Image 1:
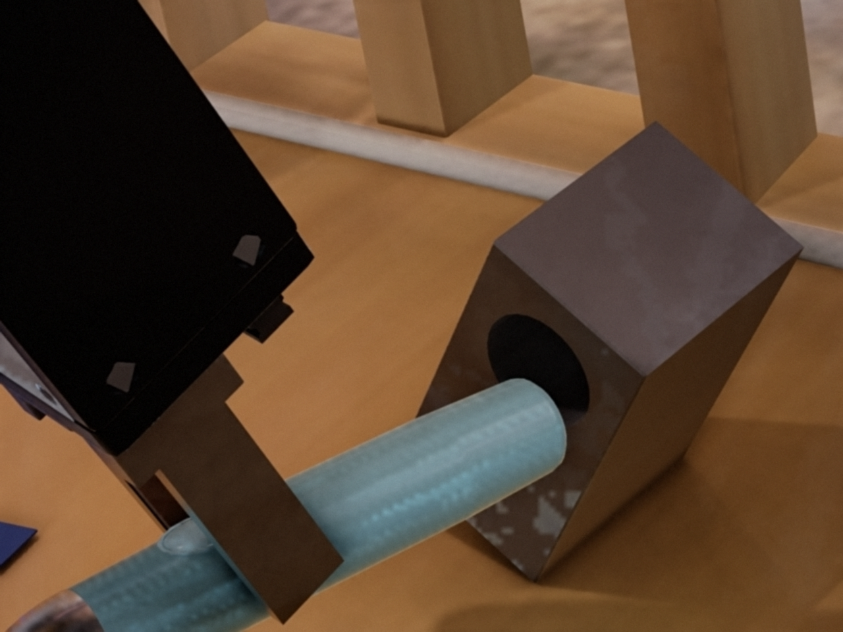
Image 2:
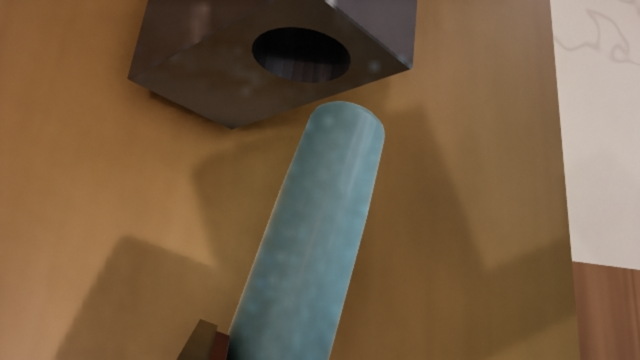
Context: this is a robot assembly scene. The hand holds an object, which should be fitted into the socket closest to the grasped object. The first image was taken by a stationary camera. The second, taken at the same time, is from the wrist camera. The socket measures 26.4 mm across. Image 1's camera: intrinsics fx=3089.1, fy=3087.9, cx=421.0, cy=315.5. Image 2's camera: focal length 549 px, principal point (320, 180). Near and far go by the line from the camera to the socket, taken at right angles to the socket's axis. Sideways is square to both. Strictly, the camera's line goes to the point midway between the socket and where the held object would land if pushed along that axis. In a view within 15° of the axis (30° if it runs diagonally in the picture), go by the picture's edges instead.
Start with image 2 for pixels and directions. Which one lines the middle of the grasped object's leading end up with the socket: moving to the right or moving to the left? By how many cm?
Left, 1.46 cm
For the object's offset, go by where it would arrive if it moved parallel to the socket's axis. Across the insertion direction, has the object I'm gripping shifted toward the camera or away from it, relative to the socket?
It has shifted away from the camera.
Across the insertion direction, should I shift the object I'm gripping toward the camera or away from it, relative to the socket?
I should shift it toward the camera.
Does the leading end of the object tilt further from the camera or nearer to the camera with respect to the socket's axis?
Further
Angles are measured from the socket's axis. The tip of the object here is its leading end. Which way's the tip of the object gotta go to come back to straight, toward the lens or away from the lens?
Toward
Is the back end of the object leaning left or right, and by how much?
Left, 10°
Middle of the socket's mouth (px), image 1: (537, 371)
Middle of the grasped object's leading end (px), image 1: (541, 420)
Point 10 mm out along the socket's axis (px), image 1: (506, 396)
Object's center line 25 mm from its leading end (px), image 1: (440, 469)
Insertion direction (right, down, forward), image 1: [0.65, -0.49, 0.59]
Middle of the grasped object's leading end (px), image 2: (349, 120)
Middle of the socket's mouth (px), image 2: (301, 57)
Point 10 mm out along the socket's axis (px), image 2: (296, 90)
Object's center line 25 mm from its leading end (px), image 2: (322, 204)
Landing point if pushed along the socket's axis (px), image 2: (355, 65)
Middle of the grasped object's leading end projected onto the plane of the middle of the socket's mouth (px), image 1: (592, 379)
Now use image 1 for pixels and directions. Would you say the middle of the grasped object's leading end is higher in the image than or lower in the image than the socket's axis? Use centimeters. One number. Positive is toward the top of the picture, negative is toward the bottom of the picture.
-0.80
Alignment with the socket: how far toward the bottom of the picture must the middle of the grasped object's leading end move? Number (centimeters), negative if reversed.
-0.80
